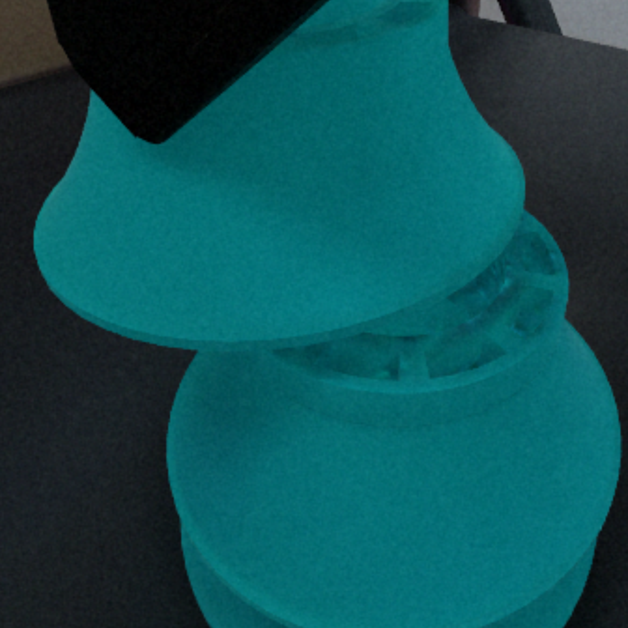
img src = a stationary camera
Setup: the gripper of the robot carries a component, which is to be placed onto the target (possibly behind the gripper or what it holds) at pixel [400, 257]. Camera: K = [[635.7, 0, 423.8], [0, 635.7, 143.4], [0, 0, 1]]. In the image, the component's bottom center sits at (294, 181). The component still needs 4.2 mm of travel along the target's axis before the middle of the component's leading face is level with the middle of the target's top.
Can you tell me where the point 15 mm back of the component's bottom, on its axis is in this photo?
(282, 79)
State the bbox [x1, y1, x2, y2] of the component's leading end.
[37, 93, 522, 351]
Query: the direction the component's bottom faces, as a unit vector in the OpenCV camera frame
[0.01, 0.89, 0.46]
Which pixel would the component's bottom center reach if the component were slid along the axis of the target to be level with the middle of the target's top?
(296, 206)
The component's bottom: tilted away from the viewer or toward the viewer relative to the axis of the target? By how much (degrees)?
Toward, 1°
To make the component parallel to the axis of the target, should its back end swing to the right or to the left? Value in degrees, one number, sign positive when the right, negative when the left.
3
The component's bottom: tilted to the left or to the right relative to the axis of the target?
Right
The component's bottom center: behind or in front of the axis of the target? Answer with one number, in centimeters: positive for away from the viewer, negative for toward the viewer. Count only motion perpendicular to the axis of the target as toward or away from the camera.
1.3
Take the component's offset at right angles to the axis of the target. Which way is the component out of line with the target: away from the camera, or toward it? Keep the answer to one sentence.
It is out of line away from the camera.
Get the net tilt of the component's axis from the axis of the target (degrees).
3°
